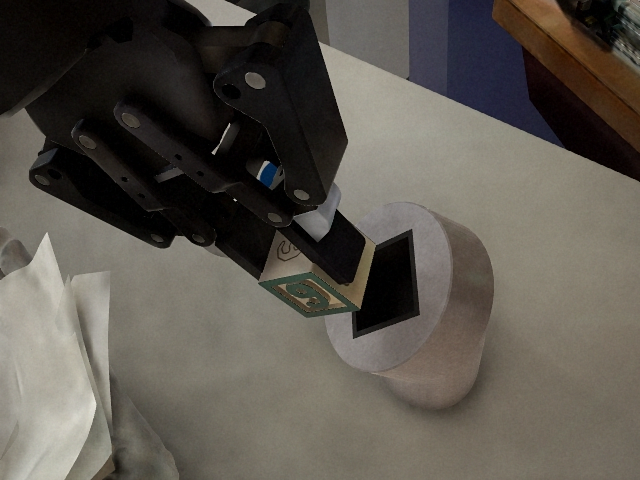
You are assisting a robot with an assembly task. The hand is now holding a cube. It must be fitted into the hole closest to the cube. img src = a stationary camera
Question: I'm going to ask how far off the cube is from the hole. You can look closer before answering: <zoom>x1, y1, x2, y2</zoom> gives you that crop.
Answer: <zoom>290, 180, 470, 360</zoom>
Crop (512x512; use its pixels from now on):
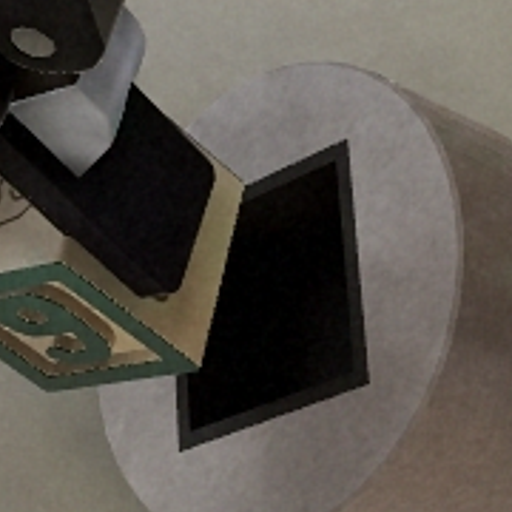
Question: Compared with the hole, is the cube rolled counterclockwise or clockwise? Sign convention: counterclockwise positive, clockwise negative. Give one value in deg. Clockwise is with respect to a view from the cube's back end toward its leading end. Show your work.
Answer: Across its leading end, its midline runs from (122, 382) to (169, 202)
Matched to the hole, that would run from (134, 380) to (158, 205)
So it's rolled about 8° clockwise
Final answer: -8
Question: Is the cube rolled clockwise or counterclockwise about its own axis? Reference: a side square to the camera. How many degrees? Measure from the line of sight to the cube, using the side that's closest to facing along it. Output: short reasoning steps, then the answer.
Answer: Across its leading end, its midline runs from (122, 382) to (169, 202)
Square to the camera, that would run from (83, 372) to (210, 208)
So it's rolled about 34° counterclockwise
Final answer: 34° counterclockwise
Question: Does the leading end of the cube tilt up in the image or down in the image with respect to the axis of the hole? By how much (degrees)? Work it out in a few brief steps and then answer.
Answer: Leading end at (146, 290)
10 mm back along its center line: (103, 256)
If it were straight, that would be at (95, 273)
The difference has a component of 18.2 px up in the image
At about 7.05 px/mm, that's 18.2 / 7.05 = 2.6 mm
Its back end leans asin(2.6 / 10) = 15° that way, so its leading end points down in the image
Final answer: 15° down
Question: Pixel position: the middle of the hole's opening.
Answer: (262, 297)
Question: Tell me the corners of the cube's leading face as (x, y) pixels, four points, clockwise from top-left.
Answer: (96, 218), (248, 185), (203, 371), (47, 393)
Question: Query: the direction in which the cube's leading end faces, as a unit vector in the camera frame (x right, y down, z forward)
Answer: [0.64, 0.52, 0.57]
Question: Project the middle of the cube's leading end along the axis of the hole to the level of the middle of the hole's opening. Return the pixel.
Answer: (251, 325)
